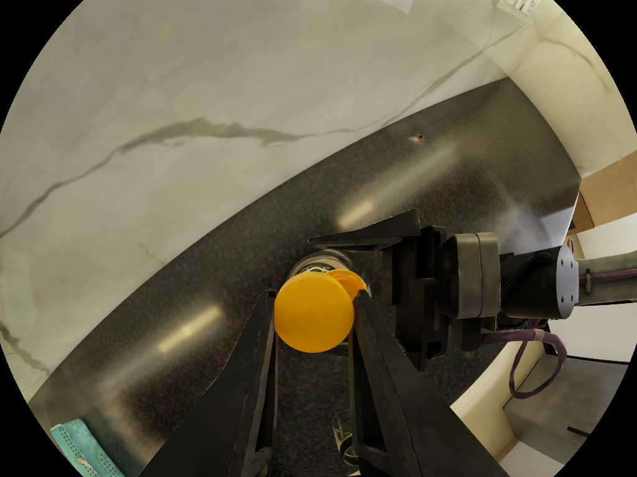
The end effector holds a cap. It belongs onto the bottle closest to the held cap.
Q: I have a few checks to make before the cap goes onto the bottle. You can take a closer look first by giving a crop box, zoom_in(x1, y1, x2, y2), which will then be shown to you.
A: zoom_in(240, 210, 410, 380)
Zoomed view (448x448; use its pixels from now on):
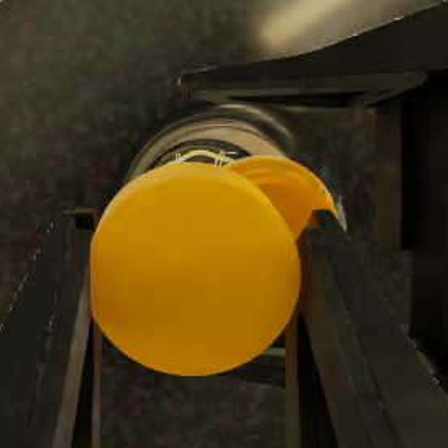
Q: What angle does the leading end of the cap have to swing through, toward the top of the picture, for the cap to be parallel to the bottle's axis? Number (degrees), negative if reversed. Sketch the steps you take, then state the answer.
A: Leading end at (190,257)
10 mm back along its center line: (193,277)
If it were straight, that would be at (193,264)
The difference has a component of 13.4 px toward the bottom of the picture
At about 7.3 px/mm, that's 13.4 / 7.3 = 1.8 mm
Its rear end leans asin(1.8 / 10) = 10° that way, so its leading end points toward the top of the picture
So: -10
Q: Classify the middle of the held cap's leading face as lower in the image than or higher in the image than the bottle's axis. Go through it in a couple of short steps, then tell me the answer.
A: Leading end at (190,257), bottle at (273,235)
Gap along the axis ≈ 19.9 mm
Pushed straight on, it lands at (187,246)
Its miss has a component of 10.9 px toward the bottom of the picture
Scale that way ≈ 5.38 px/mm
Offset = 10.9 / 5.38 = 2.0 mm
So: lower
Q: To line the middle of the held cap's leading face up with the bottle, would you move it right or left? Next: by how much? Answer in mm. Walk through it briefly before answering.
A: Leading end at (190,257), bottle at (273,235)
Gap along the axis ≈ 19.9 mm
Pushed straight on, it lands at (187,246)
Its miss has a component of 86.4 px left
Scale that way ≈ 5.46 px/mm
Offset = 86.4 / 5.46 = 15.8 mm
So: right, 15.8 mm
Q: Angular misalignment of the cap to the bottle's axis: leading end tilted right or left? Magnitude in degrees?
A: 0°
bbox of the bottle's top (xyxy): [205, 168, 338, 301]
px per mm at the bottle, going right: 5.4
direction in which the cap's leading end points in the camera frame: [-0.06, 0.02, 1.00]
